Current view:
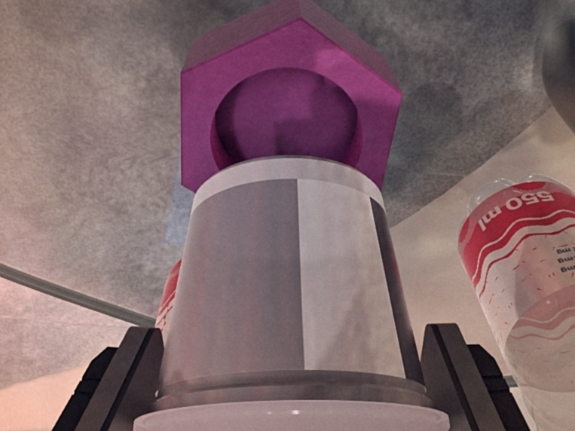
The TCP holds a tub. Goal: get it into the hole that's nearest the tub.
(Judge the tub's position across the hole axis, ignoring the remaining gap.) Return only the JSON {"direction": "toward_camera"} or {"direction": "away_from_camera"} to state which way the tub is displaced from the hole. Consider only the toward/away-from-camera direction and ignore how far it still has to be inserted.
{"direction": "toward_camera"}
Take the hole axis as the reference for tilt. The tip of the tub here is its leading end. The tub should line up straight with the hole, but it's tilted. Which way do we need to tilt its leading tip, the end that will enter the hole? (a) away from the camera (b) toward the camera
a
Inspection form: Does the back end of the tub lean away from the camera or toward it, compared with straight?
The back end leans 29° away from the camera.
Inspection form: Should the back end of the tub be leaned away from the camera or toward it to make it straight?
The back end should be leaned 29° toward the camera.
